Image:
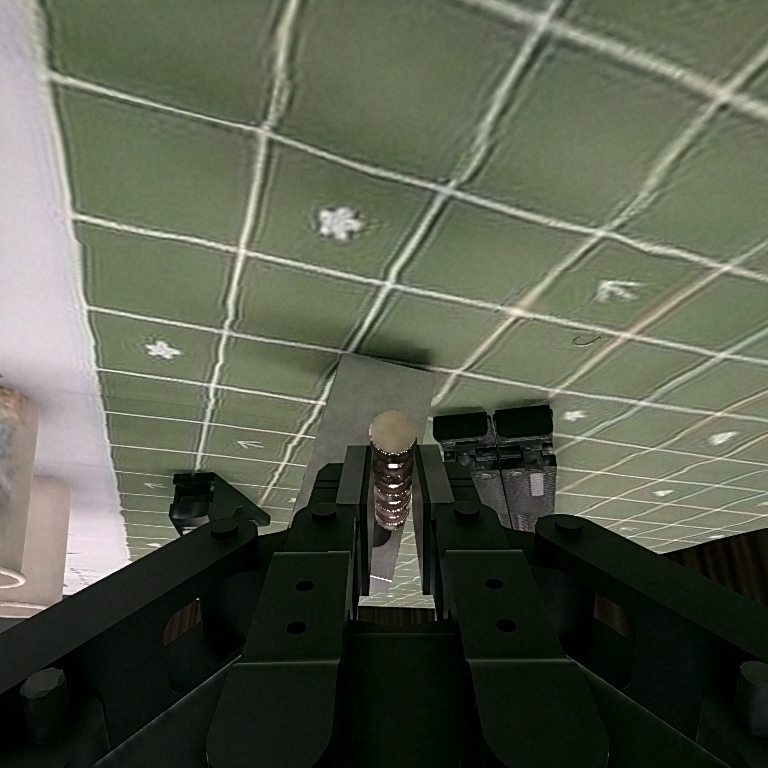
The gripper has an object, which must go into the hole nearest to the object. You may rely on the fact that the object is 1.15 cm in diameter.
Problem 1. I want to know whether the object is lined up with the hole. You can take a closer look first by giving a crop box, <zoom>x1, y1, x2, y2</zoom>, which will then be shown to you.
<zoom>360, 450, 460, 550</zoom>
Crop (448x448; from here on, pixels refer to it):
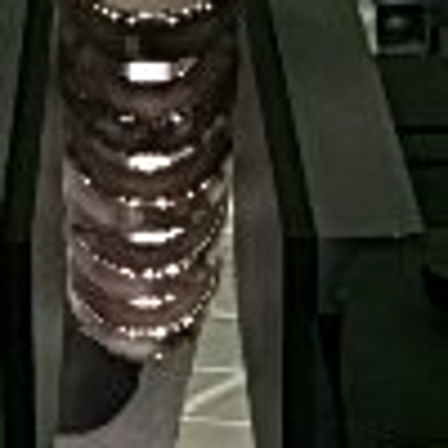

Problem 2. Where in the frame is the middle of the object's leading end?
[143, 313]

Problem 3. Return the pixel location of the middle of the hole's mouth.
[64, 357]

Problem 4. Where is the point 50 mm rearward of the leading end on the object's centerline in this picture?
[146, 102]

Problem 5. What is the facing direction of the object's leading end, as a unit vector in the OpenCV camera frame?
[0.01, 0.47, 0.88]

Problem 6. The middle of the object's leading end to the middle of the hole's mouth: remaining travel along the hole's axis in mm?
Unclear from nearly end-on: roughly 0 to 12 mm. A side view would help.

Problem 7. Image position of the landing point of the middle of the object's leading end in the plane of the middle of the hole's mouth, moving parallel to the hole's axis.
[142, 317]

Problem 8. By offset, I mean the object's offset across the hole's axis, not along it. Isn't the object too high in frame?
Yes

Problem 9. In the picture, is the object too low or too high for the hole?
It's too high in the picture.

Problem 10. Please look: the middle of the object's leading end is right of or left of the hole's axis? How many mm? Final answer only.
Right, 6.2 mm

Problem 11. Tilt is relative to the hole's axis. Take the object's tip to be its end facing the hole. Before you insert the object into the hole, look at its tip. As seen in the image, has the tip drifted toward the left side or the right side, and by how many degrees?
The right side, 3 degrees

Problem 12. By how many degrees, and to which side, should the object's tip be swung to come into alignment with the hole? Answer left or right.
3 degrees, left

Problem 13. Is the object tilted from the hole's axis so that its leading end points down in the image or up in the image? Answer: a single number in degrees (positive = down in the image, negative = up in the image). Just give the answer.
1
